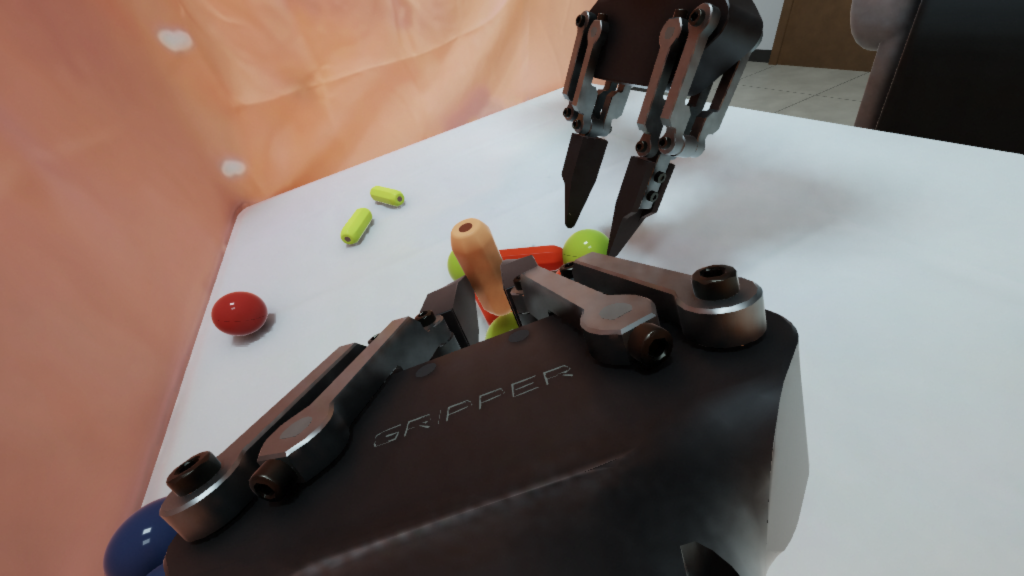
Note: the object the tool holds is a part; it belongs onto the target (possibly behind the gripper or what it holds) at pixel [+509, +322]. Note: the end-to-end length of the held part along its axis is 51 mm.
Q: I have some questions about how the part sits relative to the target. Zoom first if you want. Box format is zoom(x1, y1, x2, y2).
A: zoom(440, 170, 610, 340)
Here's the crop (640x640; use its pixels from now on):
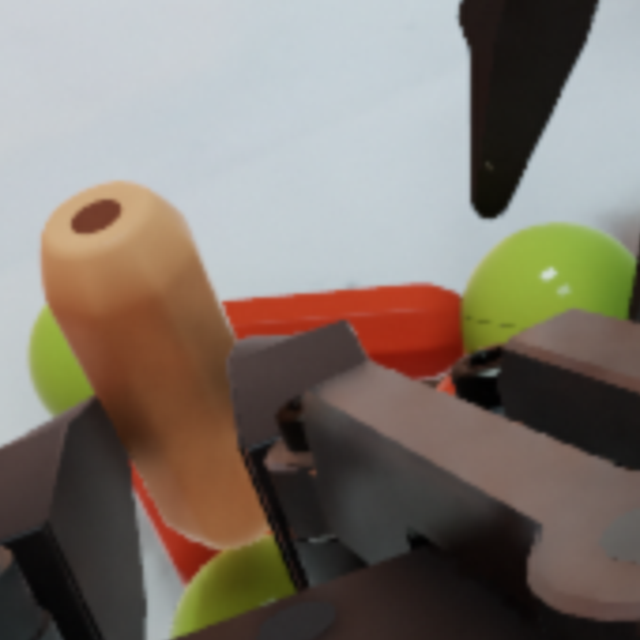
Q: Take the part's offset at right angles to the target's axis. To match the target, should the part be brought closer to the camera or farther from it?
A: Closer
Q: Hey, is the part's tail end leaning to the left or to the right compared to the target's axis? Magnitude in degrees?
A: 5° left
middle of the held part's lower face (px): (238, 513)
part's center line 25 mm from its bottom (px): (175, 382)
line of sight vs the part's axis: 45°
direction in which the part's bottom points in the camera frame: [0.29, 0.67, 0.68]
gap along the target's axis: 9.8 mm
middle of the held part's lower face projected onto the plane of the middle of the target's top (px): (253, 561)
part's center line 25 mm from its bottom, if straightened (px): (193, 373)
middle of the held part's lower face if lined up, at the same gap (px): (246, 525)
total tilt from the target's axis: 6°
